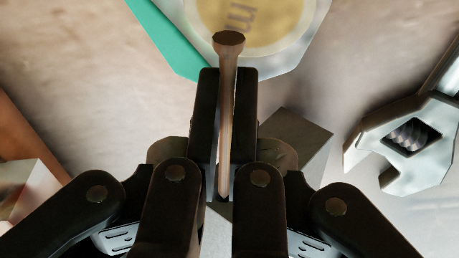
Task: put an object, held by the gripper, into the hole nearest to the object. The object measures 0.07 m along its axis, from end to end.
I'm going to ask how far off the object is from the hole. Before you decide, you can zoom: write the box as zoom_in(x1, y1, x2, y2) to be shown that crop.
zoom_in(180, 130, 280, 230)
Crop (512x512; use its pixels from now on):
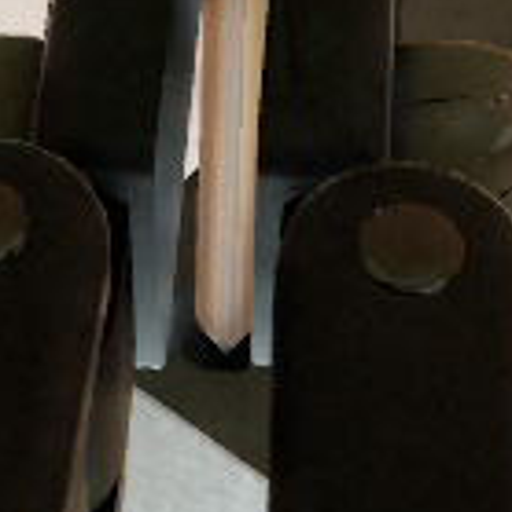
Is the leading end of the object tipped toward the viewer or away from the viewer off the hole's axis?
Toward
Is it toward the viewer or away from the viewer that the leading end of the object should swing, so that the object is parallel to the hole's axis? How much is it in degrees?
6° away
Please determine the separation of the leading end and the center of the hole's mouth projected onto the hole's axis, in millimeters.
0.6
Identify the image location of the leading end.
[225, 353]
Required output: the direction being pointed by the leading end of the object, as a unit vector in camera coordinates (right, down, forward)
[-0.03, 0.77, 0.63]
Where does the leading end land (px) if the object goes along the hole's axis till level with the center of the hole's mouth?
[225, 358]
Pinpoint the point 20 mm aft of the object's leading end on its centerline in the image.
[230, 166]
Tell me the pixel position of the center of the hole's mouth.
[225, 323]
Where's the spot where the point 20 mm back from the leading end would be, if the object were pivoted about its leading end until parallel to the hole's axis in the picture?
[229, 186]
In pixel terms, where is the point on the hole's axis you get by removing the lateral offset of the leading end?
[225, 318]
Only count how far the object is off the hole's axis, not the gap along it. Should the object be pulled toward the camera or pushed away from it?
pushed
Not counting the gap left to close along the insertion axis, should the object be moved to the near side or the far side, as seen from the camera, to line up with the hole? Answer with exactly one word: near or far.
far
